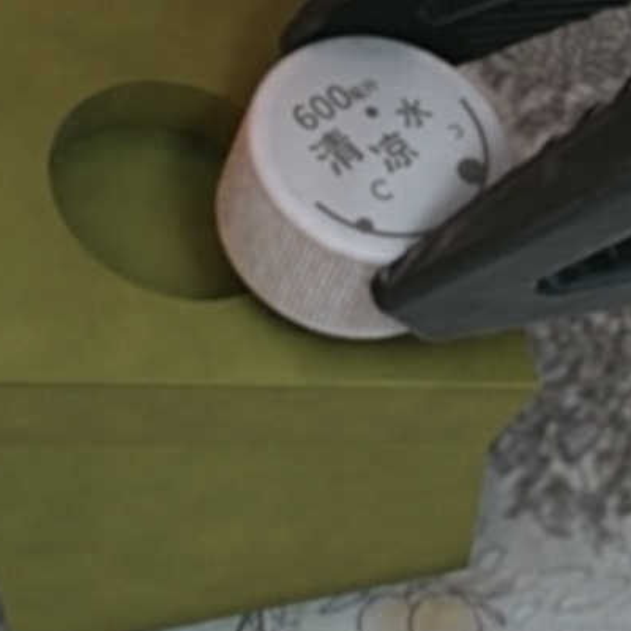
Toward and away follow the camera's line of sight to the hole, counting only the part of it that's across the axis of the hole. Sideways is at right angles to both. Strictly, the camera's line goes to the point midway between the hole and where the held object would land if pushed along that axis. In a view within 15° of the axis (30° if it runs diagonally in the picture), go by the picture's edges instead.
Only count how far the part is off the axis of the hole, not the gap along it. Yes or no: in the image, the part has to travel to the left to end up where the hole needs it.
Yes
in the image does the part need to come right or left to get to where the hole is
left
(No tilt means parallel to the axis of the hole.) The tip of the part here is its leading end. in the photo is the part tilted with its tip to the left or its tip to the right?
right
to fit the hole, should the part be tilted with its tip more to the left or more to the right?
left
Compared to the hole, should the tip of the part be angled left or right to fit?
Left.
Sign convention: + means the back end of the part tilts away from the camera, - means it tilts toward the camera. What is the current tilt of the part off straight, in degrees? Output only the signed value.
-6
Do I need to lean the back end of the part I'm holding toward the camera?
No.
